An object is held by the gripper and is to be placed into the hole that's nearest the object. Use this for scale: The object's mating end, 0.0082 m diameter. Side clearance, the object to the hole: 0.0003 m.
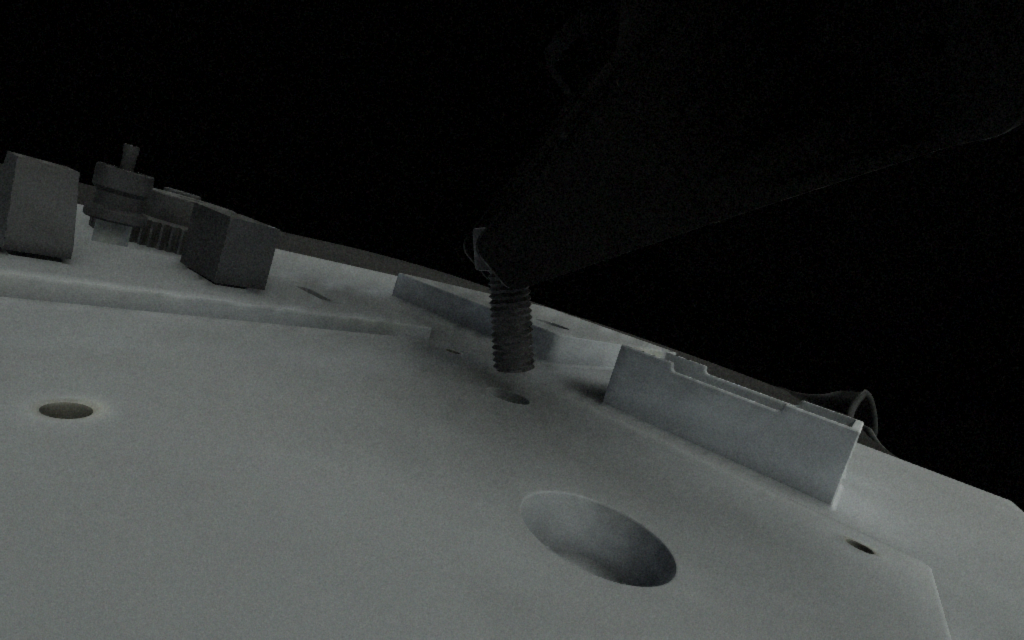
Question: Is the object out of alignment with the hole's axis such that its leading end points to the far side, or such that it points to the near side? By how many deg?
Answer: 6 deg to the far side

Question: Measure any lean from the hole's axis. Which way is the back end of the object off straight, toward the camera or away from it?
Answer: Toward the camera, by 6°.

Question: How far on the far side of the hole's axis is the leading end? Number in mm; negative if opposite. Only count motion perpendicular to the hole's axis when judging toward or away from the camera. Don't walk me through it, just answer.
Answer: 0.0

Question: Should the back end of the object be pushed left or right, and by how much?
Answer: Right, 20°

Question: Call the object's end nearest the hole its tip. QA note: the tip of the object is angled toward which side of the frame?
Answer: Right
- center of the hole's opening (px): (508, 395)
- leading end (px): (514, 367)
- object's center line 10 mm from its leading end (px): (511, 318)
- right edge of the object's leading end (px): (534, 367)
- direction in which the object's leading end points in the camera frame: [0.05, 0.98, 0.17]
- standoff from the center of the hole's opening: 5.7 mm
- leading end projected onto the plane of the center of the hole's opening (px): (505, 394)
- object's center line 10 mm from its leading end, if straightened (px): (529, 320)
